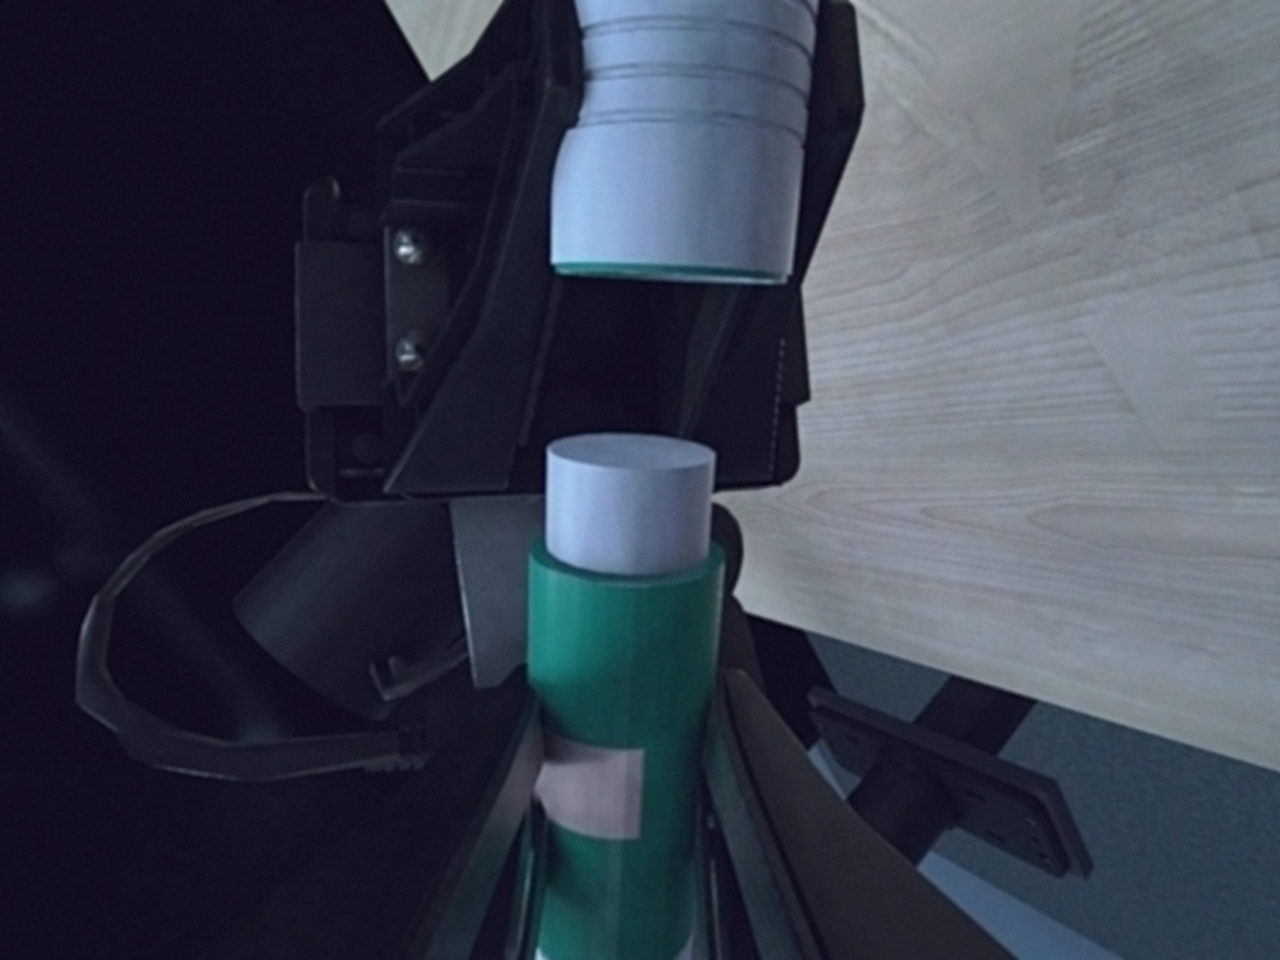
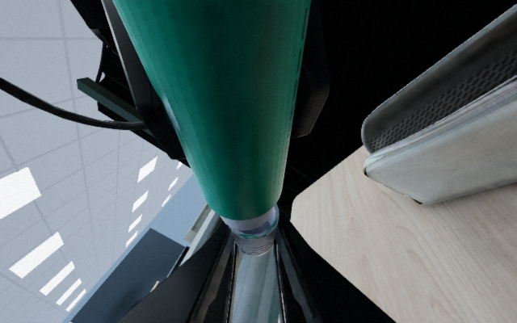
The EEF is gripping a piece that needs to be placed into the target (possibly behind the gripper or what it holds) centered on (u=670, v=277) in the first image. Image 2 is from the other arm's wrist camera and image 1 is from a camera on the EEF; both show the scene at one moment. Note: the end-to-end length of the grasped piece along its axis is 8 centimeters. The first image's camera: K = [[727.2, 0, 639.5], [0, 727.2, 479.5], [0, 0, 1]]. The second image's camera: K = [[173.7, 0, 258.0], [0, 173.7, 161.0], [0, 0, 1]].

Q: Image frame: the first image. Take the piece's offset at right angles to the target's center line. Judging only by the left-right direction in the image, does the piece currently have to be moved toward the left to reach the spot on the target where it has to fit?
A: No

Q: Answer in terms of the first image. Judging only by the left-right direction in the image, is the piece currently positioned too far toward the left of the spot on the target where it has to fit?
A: Yes

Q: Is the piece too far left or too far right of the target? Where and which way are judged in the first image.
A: left

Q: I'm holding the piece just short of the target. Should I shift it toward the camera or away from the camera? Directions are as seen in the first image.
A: I should shift it toward the camera.

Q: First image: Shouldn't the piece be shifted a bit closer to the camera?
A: Yes
